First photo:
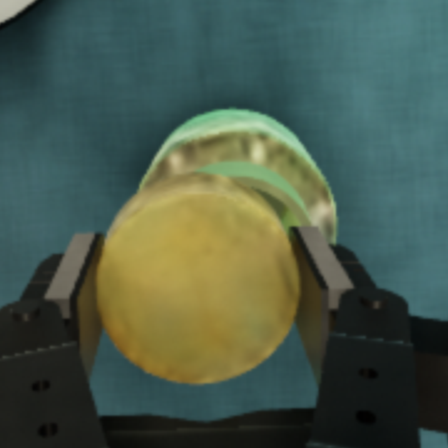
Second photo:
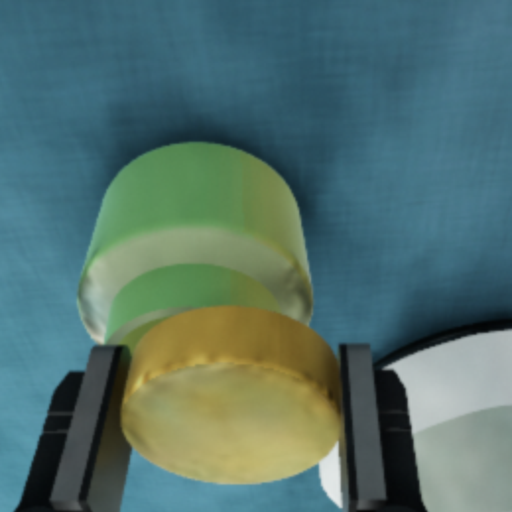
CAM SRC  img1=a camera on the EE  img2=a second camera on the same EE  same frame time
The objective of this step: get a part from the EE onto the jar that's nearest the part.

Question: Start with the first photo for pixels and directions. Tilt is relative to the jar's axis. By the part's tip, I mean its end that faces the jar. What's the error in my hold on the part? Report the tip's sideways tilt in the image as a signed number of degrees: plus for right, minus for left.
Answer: -3.5°
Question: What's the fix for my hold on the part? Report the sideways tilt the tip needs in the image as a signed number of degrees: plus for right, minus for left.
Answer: 3.5°
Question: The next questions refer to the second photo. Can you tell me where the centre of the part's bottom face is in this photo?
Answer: (235, 375)
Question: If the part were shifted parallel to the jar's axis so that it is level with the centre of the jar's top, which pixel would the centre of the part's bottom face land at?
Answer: (235, 364)
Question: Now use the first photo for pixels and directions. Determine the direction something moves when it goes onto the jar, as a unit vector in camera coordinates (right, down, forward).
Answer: [0.04, -0.15, 0.99]
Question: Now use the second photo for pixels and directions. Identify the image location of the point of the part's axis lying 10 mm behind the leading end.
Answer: (233, 412)
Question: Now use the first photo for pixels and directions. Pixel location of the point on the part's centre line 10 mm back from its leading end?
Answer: (197, 281)
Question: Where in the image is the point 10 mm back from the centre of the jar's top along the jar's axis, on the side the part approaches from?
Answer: (235, 273)
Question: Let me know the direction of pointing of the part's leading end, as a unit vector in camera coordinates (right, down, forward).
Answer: [-0.02, -0.15, 0.99]
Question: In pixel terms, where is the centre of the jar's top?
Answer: (234, 255)
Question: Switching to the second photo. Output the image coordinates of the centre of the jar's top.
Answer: (194, 367)
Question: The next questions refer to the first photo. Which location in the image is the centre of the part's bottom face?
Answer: (196, 262)
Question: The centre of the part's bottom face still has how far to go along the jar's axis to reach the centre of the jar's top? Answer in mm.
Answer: 3.1 mm
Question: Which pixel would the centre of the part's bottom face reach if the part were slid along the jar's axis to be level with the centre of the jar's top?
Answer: (197, 257)
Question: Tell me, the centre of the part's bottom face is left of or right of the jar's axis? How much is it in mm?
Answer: 9.5 mm left
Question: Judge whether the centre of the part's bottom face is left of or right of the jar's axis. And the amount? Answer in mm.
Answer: 9.5 mm left
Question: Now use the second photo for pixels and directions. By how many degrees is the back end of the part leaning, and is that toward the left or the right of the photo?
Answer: 3.5°, toward the left.
